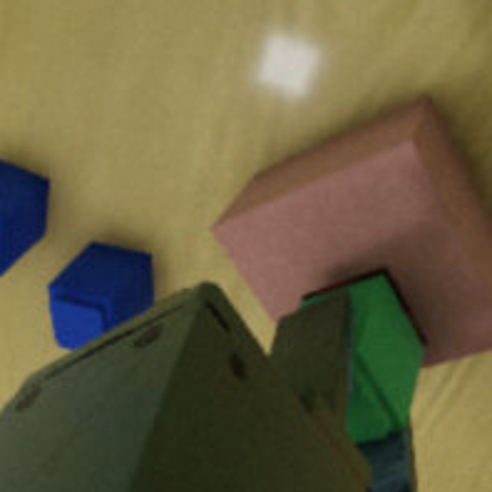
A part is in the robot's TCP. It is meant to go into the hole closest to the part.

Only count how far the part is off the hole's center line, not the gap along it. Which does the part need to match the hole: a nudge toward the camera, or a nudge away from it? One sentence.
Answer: It needs a nudge toward the camera.
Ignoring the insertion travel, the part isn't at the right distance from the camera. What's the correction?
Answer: Bring it closer to the camera.
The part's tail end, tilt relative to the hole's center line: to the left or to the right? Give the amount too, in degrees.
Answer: Left, 0.1°
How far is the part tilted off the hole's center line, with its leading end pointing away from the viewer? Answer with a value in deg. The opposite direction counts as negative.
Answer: -1.4
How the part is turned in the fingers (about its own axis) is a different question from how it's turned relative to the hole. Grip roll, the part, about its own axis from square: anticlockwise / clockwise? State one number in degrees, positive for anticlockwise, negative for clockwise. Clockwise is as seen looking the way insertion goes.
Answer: 0.1
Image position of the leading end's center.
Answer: [363, 325]
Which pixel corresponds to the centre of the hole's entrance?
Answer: [364, 320]
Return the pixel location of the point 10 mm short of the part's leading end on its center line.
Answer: [356, 343]
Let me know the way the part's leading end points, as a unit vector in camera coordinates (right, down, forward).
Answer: [0.25, -0.64, 0.72]
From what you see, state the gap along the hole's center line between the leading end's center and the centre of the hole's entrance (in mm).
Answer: 0.8 mm
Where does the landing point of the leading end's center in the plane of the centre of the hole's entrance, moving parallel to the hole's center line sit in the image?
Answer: [363, 323]
